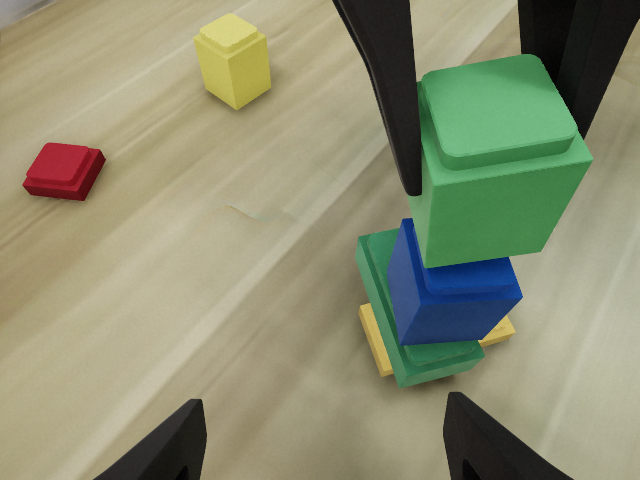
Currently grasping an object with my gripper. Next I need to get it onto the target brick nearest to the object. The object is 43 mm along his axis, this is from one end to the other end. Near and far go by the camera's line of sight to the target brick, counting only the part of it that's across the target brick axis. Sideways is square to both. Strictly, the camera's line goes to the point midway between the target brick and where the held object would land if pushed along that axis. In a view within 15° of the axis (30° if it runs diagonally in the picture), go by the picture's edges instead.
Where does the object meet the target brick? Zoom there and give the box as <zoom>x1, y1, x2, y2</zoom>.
<zoom>320, 80, 640, 400</zoom>
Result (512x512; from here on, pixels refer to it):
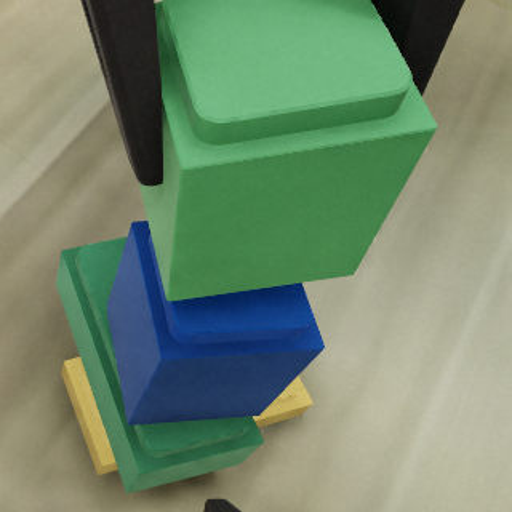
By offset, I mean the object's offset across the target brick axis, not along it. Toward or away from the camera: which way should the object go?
Toward the camera
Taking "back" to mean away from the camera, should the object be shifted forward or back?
forward
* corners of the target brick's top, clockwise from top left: x=150, y=217, x=277, y=210, x=319, y=326, x=177, y=335
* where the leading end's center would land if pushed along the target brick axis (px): x=218, y=249
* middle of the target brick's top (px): x=230, y=269
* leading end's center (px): x=235, y=215
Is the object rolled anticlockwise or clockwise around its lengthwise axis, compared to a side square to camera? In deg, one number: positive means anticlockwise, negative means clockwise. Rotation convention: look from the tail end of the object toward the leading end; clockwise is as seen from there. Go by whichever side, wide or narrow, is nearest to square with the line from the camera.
+25
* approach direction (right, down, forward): [-0.01, 0.54, 0.84]
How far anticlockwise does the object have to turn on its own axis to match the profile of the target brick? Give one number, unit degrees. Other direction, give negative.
0
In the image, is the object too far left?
Yes
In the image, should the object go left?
No
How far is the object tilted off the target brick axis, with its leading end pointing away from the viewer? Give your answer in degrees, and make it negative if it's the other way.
+6
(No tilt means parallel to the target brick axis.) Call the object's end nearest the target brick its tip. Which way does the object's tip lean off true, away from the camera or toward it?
Away
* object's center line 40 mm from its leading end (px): x=274, y=51
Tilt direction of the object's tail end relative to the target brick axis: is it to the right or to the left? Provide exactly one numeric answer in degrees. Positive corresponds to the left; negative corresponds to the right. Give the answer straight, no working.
+7
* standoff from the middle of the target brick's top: 11 mm
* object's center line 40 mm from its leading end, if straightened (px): x=323, y=43
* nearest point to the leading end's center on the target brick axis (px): x=248, y=236
